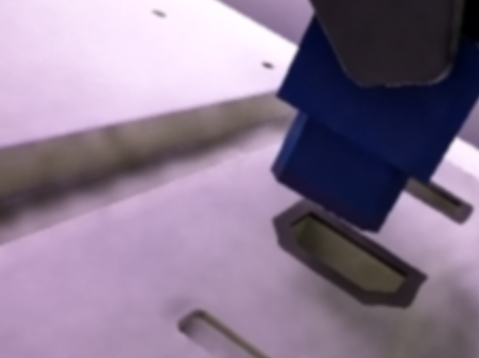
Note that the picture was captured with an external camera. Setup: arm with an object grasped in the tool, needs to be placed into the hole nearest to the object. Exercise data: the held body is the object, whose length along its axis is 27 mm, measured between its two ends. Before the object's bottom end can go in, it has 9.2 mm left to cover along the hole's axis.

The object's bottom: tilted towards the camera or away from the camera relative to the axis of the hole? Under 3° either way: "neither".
towards
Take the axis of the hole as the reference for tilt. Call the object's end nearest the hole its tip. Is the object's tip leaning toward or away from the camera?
It's leaning toward the camera.
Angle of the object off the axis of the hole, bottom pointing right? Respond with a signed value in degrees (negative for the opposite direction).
-3
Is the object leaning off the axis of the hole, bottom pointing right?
no
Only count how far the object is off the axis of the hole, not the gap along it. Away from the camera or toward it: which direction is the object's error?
Toward the camera.
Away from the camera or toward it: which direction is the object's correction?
Away from the camera.
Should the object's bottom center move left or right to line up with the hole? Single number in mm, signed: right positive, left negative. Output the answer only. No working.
5.9
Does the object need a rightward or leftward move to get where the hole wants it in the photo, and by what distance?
Rightward, 5.9 mm
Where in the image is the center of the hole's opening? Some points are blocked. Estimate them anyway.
(346, 254)
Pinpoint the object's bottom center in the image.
(327, 197)
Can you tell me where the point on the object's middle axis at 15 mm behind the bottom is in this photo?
(379, 100)
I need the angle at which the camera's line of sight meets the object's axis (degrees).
67°
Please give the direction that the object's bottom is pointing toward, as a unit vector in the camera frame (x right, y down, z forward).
[-0.46, 0.83, 0.33]
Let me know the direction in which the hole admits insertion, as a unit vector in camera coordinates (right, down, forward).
[-0.40, 0.82, 0.40]
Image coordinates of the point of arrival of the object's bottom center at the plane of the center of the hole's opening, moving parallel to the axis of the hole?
(303, 250)
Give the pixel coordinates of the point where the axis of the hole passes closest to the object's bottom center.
(371, 204)
